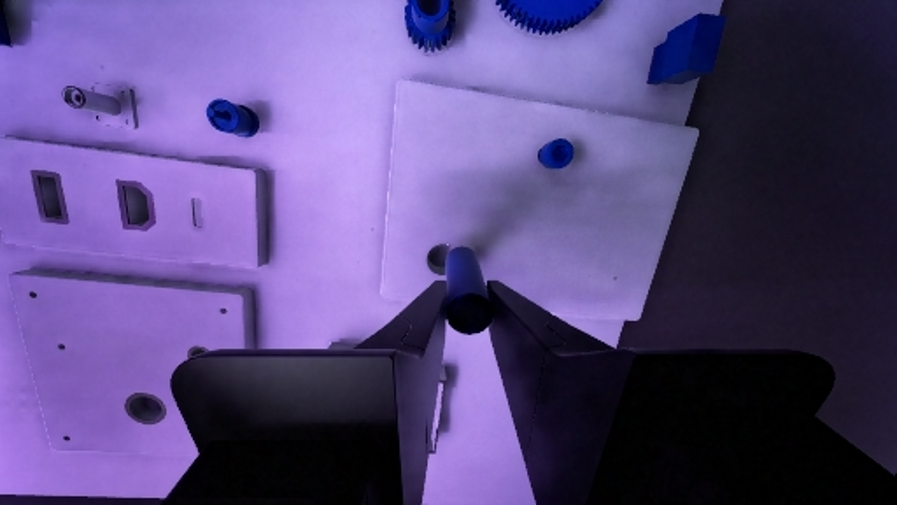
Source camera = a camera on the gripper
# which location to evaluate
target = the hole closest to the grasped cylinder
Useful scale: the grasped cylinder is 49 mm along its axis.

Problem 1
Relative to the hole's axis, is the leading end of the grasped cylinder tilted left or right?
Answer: Right

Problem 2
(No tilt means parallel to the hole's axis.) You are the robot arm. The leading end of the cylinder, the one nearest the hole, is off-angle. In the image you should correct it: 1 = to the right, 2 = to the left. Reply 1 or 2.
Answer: 2

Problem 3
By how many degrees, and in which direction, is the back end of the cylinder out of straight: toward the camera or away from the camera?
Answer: 4°, away from the camera

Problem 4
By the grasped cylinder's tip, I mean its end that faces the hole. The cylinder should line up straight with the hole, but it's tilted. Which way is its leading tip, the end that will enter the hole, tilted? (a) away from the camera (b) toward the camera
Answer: b

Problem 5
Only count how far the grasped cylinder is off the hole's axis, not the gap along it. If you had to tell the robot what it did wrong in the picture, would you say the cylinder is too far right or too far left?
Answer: I'd say it's too far right.

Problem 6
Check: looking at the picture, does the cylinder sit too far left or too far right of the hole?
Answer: Too far right

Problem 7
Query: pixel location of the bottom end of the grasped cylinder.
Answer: (461, 261)

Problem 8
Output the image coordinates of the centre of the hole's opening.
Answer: (443, 259)

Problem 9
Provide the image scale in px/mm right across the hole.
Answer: 1.9

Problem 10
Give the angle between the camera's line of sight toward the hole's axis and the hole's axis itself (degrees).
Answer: 16°

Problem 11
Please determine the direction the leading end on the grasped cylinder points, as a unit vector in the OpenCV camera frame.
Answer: [-0.01, -0.33, 0.94]

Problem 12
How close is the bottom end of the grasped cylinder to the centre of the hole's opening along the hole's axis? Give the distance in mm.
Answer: Hard to tell at this size: roughly 2 to 18 mm. A closer look would settle it.

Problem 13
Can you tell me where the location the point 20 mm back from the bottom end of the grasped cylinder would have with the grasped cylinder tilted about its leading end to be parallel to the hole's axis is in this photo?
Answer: (467, 274)

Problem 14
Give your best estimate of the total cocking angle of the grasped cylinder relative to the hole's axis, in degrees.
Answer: 6°
